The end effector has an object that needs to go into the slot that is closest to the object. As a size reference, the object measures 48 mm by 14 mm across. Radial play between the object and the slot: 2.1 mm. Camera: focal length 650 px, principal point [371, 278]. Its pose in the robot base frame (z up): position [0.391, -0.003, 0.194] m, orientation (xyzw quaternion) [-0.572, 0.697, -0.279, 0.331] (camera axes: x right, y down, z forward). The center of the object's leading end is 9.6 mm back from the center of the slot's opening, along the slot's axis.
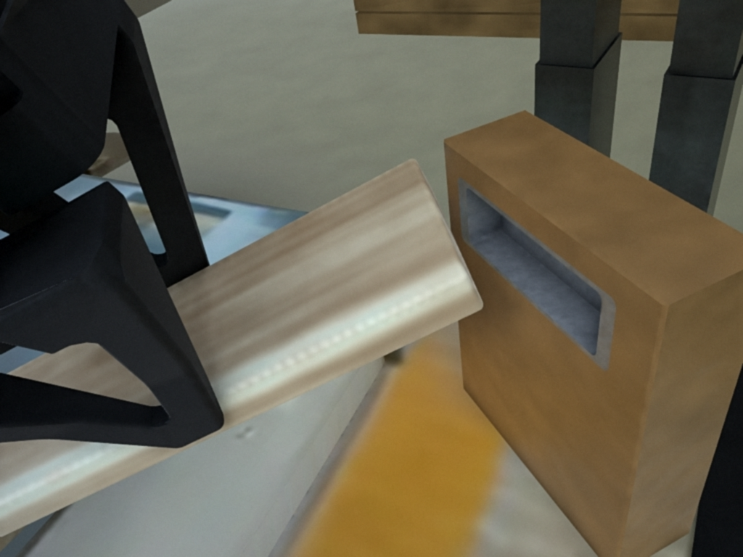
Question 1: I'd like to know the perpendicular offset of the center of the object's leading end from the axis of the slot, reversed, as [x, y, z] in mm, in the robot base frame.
[-18.8, -5.9, -3.9]
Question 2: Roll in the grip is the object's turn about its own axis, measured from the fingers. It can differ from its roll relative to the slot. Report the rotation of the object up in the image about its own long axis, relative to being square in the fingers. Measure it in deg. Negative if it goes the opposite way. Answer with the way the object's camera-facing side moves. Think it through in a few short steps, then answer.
Across its leading end, its midline runs from [437, 208] to [456, 243]
Square in the fingers, that would run from [437, 209] to [456, 243]
So it's rolled about 1° up in the image
So: 1
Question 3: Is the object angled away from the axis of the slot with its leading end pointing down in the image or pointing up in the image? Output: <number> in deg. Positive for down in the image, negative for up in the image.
-4
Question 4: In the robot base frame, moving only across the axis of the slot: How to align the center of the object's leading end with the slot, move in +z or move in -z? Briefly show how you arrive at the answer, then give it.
Move down in the image ≈ 15.9 mm, along [-0.63, -0.20, -0.75]
Move away from the camera ≈ -12.2 mm, along [0.72, 0.23, -0.66]
z: 15.9 × -0.75 + -12.2 × -0.66 = -3.9 mm
So: -z
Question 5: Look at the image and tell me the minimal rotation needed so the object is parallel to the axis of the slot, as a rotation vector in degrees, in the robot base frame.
[18, 6, 16]
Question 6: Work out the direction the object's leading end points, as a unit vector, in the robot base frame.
[0.02, -0.94, 0.33]
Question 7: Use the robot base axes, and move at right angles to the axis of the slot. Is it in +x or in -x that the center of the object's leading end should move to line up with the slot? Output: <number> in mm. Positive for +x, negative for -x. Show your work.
Move down in the image ≈ 15.9 mm, along [-0.63, -0.20, -0.75]
Move away from the camera ≈ -12.2 mm, along [0.72, 0.23, -0.66]
x: 15.9 × -0.63 + -12.2 × 0.72 = -18.8 mm
So: -18.8
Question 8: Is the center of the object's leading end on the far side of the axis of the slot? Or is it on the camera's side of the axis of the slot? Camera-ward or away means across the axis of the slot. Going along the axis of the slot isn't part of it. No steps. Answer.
Far side
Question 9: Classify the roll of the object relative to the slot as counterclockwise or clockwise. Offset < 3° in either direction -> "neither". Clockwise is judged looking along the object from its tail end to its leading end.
Clockwise
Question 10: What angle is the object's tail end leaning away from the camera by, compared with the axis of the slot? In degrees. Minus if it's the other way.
25
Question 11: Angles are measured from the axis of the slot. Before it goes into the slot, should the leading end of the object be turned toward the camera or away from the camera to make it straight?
away
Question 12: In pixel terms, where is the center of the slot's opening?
[525, 264]
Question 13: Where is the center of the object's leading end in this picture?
[447, 226]
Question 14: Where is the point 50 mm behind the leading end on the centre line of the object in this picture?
[279, 311]
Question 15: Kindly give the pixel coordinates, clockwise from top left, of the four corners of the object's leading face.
[413, 154], [432, 189], [486, 309], [467, 275]
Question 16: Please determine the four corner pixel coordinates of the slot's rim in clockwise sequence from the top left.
[465, 185], [602, 295], [595, 358], [469, 242]
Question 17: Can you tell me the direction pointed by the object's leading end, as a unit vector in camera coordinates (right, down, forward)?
[0.88, -0.44, -0.18]
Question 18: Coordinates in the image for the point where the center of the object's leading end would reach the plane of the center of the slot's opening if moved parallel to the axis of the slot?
[479, 213]
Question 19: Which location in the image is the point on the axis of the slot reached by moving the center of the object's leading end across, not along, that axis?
[490, 279]
